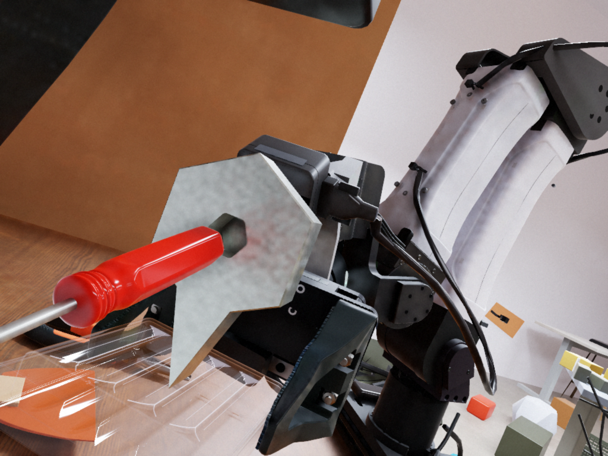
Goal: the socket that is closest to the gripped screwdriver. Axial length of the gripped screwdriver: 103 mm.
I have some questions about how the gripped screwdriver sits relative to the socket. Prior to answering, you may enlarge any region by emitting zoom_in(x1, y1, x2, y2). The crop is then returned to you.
zoom_in(110, 180, 270, 340)
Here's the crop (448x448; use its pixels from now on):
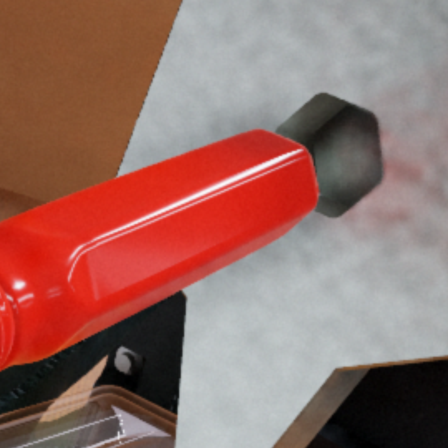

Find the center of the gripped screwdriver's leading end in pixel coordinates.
(280, 177)

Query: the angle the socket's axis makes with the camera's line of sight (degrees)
23

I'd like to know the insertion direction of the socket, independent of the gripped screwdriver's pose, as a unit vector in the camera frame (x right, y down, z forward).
[0.22, 0.03, 0.98]

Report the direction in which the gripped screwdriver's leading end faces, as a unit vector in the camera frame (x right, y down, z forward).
[0.28, -0.18, 0.94]

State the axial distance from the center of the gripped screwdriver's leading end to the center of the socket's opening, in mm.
10.3

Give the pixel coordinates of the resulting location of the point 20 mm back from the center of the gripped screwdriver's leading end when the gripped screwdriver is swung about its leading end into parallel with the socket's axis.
(185, 178)

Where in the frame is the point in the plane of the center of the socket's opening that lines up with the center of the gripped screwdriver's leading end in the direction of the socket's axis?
(318, 177)

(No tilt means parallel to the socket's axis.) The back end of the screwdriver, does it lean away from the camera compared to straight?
Yes

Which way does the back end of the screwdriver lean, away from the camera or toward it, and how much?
Away from the camera, 4 degrees.

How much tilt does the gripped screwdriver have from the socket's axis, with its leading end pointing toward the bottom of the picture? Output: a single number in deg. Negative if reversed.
-12

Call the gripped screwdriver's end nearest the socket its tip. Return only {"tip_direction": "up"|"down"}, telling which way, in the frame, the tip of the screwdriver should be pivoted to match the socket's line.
{"tip_direction": "down"}

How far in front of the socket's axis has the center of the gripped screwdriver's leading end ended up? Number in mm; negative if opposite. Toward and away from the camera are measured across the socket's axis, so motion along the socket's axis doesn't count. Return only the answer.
-1.1

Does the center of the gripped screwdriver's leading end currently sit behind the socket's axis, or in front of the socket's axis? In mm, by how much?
1.1 mm behind
